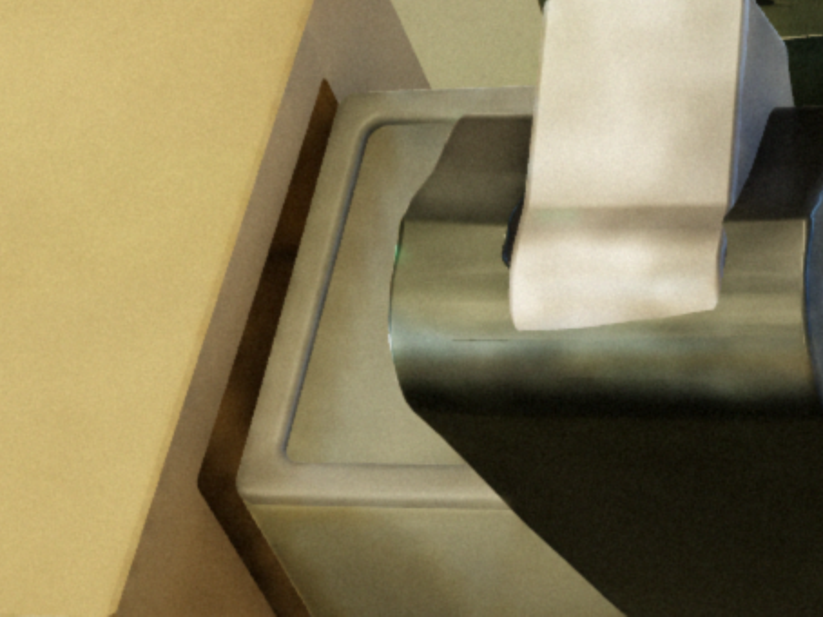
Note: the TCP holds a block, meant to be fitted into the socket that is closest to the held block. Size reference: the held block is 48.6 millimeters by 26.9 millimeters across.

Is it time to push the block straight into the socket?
Yes. It's lined up and straight, so slide it straight in.
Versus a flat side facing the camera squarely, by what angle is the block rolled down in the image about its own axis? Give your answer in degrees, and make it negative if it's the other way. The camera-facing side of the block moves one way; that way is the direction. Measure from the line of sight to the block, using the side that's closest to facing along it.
-35
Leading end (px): (329, 362)
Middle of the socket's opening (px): (311, 358)
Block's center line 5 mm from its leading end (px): (376, 362)
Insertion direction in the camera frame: [-0.89, 0.04, 0.45]
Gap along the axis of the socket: 1.8 mm
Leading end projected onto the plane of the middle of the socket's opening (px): (313, 362)
